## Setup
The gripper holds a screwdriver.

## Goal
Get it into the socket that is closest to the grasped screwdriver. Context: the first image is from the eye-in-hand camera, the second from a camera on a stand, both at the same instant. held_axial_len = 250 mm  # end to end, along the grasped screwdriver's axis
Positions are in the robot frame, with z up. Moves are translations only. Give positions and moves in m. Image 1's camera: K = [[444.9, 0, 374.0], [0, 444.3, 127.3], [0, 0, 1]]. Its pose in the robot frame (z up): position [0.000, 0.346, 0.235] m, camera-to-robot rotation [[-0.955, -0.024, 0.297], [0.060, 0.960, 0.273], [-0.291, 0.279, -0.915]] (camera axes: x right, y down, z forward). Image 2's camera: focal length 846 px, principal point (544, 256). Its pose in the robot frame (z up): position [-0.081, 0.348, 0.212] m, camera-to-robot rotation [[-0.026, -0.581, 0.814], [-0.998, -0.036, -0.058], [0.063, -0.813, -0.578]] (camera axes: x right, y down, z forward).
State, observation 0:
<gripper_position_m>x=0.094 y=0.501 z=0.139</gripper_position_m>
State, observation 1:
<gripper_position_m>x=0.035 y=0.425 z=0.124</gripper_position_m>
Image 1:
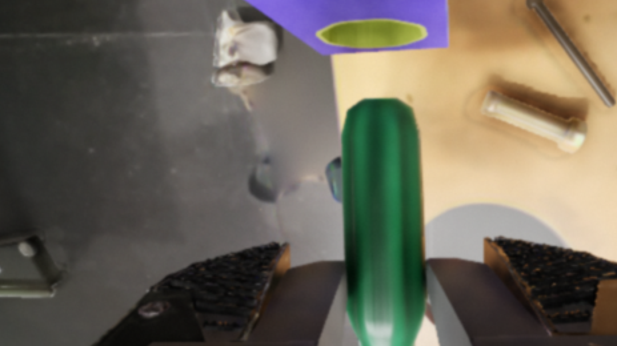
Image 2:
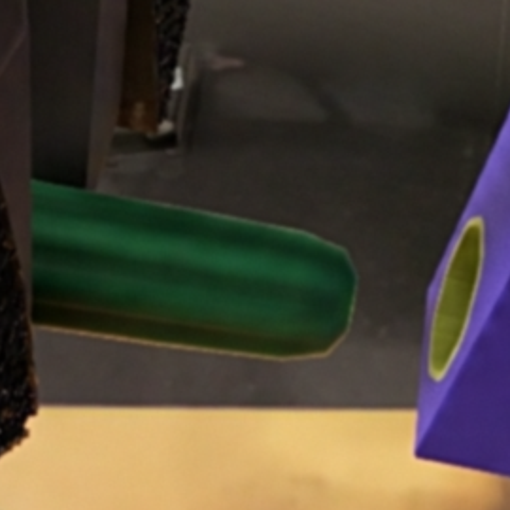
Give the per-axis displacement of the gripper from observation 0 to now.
x=-0.059 y=-0.076 z=-0.015

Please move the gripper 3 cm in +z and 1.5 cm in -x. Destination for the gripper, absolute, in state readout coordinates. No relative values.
x=0.020 y=0.425 z=0.154
